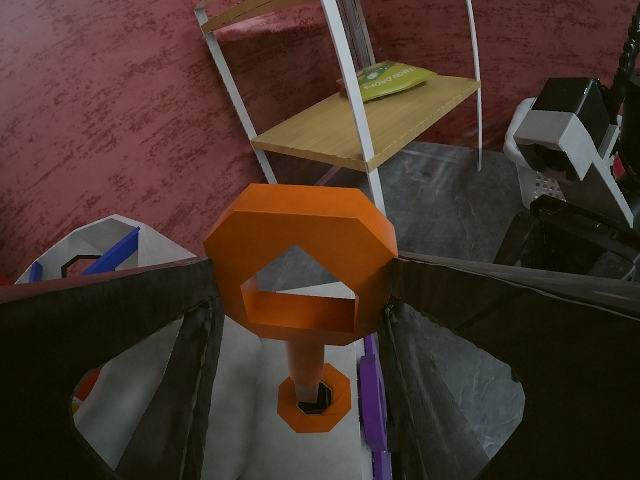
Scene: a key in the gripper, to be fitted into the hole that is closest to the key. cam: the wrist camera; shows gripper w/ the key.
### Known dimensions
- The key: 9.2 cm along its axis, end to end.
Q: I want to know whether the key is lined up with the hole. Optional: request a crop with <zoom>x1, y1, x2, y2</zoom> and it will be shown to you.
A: <zoom>250, 350, 360, 460</zoom>
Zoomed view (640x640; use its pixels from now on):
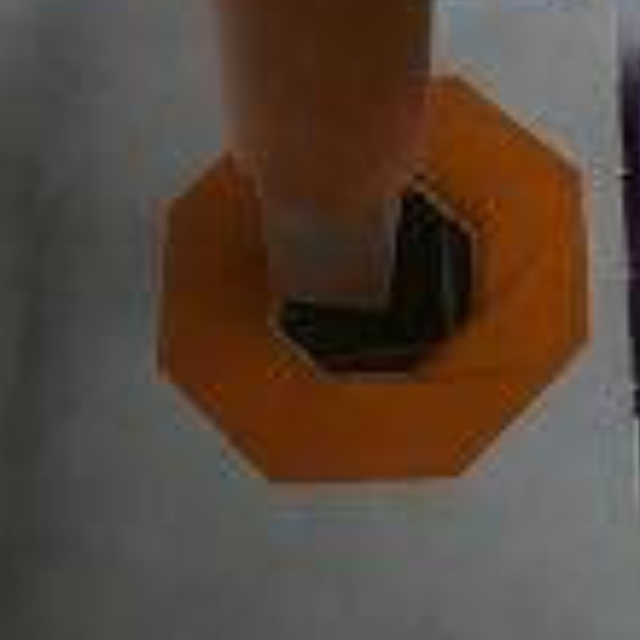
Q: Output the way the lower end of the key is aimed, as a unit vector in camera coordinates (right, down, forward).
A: [-0.01, 0.80, 0.60]
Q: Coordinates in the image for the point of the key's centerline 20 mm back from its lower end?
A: (330, 143)
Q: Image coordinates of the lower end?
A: (337, 270)
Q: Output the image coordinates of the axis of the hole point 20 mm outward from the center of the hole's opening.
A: (283, 175)
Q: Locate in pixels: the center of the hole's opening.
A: (368, 275)
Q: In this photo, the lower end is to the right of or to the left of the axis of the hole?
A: left
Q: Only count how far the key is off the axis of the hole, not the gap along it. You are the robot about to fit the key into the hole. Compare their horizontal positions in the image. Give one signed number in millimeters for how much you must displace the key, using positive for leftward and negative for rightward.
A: -1.6 mm
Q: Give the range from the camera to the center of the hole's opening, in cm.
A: 13.7 cm
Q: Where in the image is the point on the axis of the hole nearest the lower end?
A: (359, 264)
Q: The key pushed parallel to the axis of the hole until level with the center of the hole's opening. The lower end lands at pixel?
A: (347, 281)
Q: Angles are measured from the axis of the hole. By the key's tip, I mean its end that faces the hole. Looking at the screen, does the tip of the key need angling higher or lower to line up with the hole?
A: Higher
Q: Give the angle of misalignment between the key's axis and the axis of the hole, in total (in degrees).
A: 16
